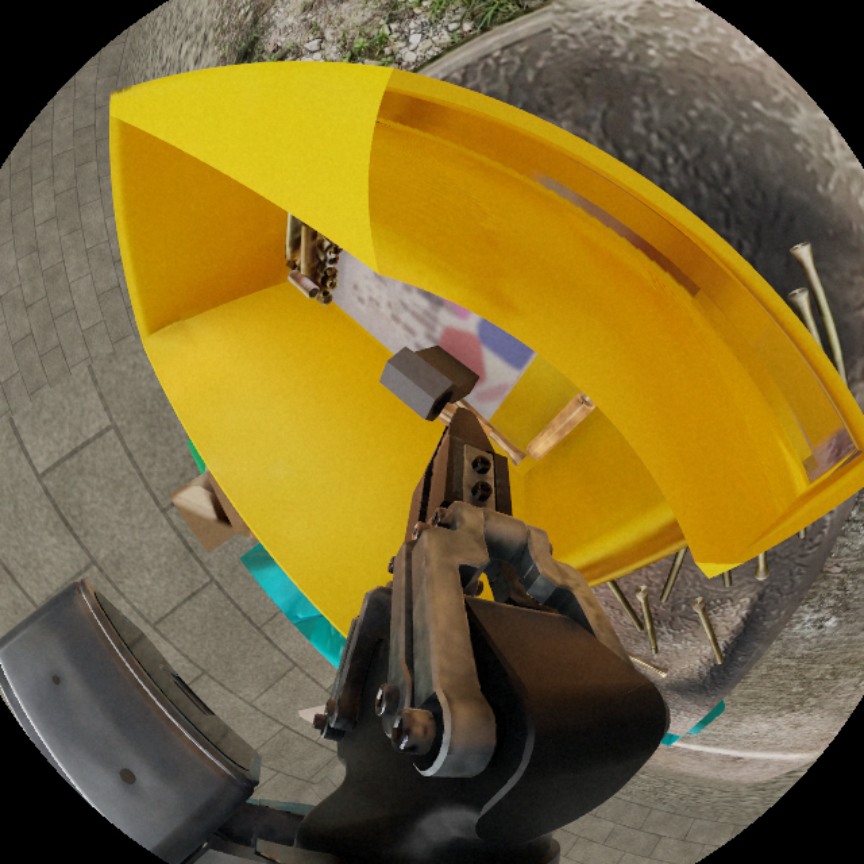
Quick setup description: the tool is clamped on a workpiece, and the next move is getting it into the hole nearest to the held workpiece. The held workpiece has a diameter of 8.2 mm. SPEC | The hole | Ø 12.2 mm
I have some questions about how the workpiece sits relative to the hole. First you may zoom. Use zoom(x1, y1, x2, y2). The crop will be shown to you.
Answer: zoom(380, 350, 520, 490)
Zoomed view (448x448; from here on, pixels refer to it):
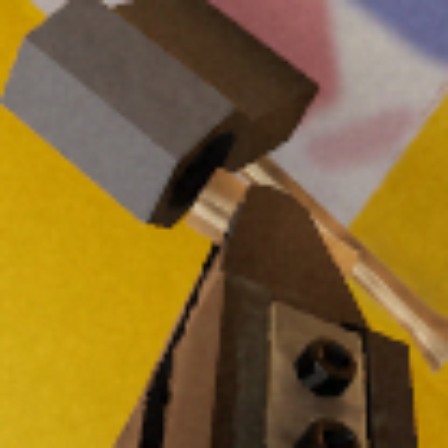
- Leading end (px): [202, 195]
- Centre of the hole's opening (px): [202, 171]
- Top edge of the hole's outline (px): [234, 132]
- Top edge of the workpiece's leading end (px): [219, 166]
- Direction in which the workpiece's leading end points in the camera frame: [-0.85, -0.53, 0.05]
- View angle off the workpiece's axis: 87°
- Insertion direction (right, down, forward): [-0.74, -0.63, 0.25]
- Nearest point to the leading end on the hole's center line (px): [208, 176]
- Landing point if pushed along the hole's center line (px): [196, 190]
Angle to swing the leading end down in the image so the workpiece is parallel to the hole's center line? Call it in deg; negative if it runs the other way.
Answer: -8
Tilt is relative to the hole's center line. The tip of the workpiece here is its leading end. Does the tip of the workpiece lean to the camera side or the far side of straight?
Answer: It leans to the camera side, by 12°.
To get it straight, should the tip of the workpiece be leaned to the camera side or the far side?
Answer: Lean it 12° to the far side.
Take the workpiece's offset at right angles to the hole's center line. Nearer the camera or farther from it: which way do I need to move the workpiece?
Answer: Nearer the camera.
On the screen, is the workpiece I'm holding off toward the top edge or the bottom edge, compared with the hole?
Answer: bottom
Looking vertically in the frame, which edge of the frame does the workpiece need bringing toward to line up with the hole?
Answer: The top edge
